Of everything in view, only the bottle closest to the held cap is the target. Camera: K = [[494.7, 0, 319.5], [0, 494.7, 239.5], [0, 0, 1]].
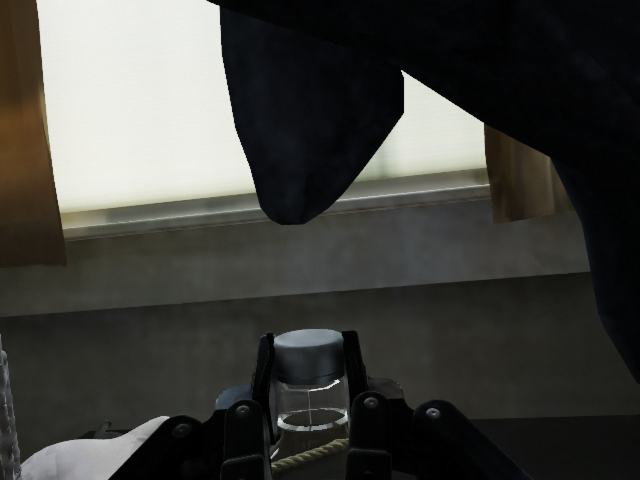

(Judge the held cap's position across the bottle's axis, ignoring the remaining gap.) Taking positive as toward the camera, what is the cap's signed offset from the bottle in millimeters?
+3.4 mm
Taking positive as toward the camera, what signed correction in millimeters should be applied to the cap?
-3.4 mm
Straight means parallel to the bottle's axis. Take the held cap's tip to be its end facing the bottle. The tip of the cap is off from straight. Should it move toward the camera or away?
toward
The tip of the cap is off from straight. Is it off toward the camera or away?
away
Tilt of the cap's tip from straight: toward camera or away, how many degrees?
Away, 4.5°
